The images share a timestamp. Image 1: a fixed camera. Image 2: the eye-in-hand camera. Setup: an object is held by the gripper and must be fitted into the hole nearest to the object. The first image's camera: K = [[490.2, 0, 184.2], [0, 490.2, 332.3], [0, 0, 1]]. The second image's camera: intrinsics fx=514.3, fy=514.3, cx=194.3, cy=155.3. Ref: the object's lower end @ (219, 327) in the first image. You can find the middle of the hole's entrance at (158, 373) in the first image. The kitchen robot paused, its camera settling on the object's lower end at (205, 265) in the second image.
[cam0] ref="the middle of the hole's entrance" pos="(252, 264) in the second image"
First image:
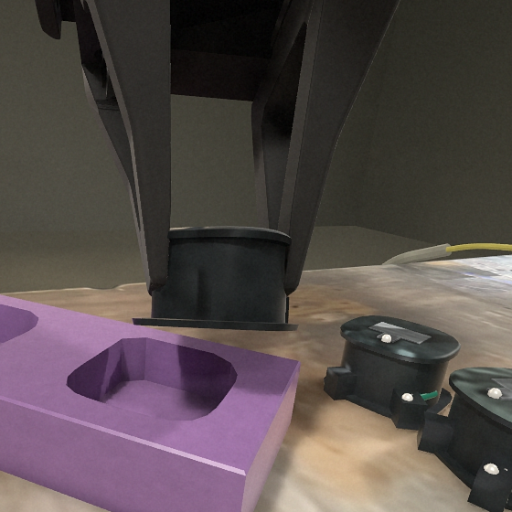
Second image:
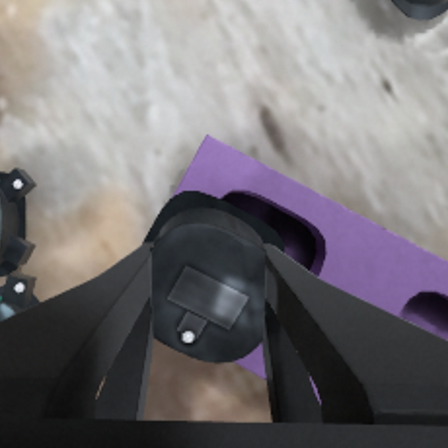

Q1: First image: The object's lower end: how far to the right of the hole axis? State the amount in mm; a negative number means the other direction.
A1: 14
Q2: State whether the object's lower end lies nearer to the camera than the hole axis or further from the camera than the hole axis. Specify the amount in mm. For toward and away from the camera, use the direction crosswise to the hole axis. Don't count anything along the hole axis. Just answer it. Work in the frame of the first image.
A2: Further, 1 mm
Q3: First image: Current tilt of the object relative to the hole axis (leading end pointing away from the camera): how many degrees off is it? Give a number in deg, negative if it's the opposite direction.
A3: -20
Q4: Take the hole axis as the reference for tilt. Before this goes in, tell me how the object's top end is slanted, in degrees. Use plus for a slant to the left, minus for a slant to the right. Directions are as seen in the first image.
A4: +3°
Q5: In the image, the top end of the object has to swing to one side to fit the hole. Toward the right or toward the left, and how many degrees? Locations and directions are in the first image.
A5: Toward the right, 3°
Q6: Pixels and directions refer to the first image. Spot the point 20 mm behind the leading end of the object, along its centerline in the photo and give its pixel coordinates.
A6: (223, 244)
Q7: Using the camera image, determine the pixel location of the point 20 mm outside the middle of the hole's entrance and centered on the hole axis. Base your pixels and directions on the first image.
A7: (162, 296)
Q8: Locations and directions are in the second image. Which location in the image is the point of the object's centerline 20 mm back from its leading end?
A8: (204, 301)
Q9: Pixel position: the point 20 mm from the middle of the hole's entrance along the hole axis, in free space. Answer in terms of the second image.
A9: (259, 270)
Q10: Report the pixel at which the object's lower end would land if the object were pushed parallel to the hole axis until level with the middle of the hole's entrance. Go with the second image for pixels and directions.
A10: (205, 261)
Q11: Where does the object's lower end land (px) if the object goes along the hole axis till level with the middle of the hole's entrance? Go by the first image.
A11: (214, 375)
